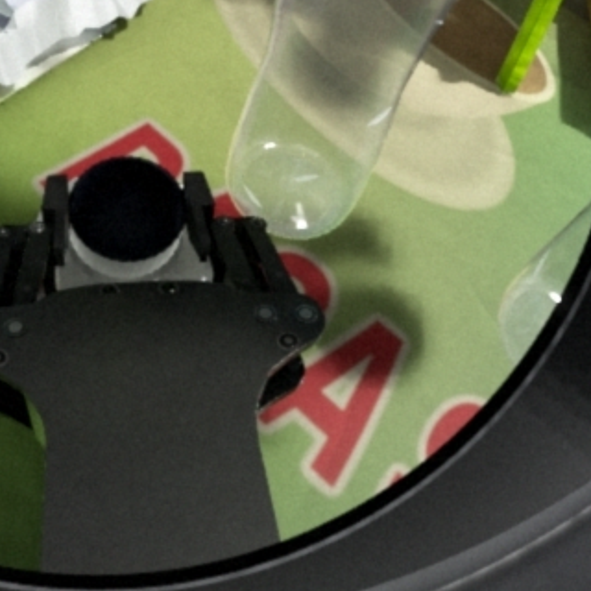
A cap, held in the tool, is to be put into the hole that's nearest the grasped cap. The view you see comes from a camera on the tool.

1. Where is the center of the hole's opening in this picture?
(124, 234)
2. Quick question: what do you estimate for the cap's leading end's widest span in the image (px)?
108
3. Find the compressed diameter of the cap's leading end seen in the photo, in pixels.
97
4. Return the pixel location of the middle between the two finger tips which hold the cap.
(126, 195)
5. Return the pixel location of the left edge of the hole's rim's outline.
(66, 229)
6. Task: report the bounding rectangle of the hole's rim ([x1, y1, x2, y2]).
[65, 189, 182, 286]
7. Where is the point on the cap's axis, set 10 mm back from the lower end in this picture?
(126, 217)
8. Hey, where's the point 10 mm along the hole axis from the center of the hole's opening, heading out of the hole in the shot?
(125, 220)
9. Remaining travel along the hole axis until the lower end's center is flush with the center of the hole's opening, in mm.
5.9 mm
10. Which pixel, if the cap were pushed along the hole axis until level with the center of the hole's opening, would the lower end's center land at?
(123, 236)
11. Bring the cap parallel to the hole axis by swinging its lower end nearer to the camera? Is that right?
Yes
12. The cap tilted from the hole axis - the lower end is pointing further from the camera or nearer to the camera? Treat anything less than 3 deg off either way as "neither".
Further
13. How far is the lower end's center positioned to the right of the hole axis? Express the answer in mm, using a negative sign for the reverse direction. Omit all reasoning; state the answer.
-0.2
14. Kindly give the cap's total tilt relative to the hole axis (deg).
9.6
